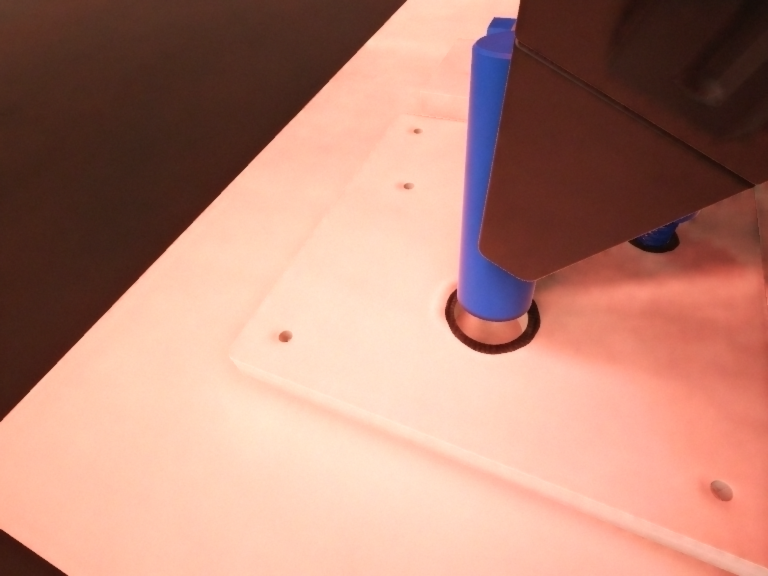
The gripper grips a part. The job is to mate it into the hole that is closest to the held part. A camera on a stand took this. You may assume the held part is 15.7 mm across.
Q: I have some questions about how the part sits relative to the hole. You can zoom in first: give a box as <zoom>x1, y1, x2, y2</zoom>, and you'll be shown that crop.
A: <zoom>380, 230, 550, 400</zoom>
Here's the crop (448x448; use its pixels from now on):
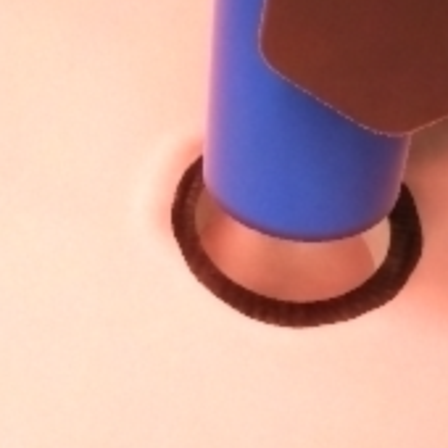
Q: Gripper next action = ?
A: Swing the part's back end 10 degrees towards the camera, pivoting on its leading end. Shift the part 2 mm away from the camera. Then guide it straight in.
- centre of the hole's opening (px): (291, 218)
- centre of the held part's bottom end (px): (299, 177)
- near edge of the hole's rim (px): (276, 300)
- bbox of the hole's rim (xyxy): [194, 144, 390, 301]
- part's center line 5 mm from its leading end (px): (305, 131)
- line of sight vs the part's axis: 48 degrees
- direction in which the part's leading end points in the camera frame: [0.07, 0.75, 0.66]
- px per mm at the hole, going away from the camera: 9.1
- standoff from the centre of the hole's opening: 9 mm
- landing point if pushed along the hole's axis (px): (288, 236)
